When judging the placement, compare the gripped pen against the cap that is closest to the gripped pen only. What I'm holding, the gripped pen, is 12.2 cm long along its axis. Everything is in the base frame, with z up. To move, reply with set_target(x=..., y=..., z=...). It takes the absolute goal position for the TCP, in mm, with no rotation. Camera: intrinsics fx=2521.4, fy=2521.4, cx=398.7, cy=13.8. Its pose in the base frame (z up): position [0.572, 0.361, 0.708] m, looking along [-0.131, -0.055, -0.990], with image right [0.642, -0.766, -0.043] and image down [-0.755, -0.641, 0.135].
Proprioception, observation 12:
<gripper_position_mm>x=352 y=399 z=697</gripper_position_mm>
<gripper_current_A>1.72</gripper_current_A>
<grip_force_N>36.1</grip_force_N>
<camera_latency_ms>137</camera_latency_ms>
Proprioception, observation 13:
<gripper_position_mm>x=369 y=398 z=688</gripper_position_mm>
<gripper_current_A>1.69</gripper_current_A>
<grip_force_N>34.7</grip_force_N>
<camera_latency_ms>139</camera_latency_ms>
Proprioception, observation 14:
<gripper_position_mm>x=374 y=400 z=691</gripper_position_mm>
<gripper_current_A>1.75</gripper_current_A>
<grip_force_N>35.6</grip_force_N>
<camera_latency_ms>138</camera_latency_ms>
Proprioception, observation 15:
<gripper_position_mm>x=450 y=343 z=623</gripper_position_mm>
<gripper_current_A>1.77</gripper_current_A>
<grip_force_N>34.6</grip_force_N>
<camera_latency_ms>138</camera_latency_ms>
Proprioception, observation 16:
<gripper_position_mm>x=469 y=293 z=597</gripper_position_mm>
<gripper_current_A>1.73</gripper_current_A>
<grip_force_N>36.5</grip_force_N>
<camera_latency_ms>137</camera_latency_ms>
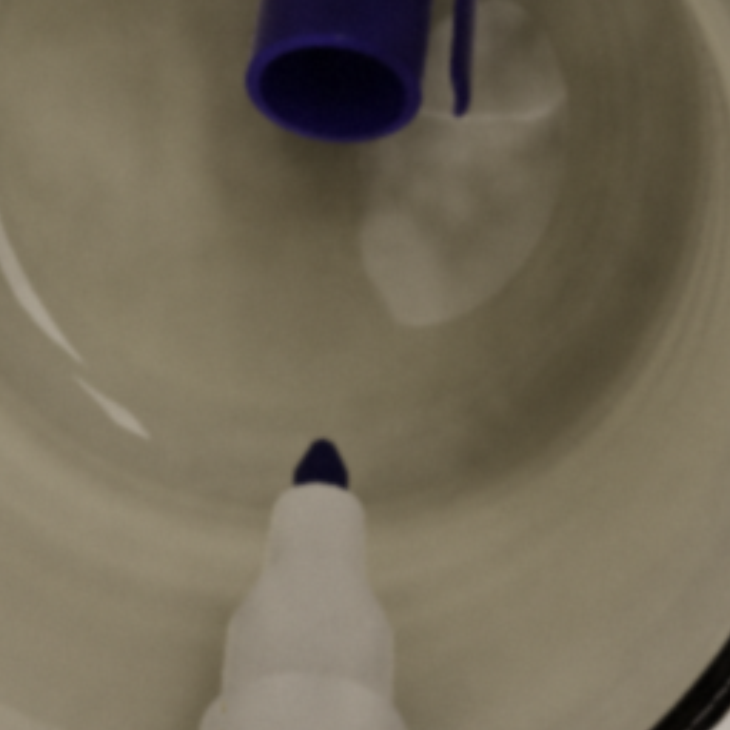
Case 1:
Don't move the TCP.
set_target(x=469, y=293, z=597)
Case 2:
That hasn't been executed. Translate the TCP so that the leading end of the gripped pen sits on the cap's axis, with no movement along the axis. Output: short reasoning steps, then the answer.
Now at x=469 y=293 z=597
Move by x=0 y=4 z=2
x: 469 + 0 = 469
y: 293 + 4 = 297
z: 597 + 2 = 599
Answer: set_target(x=469, y=297, z=599)
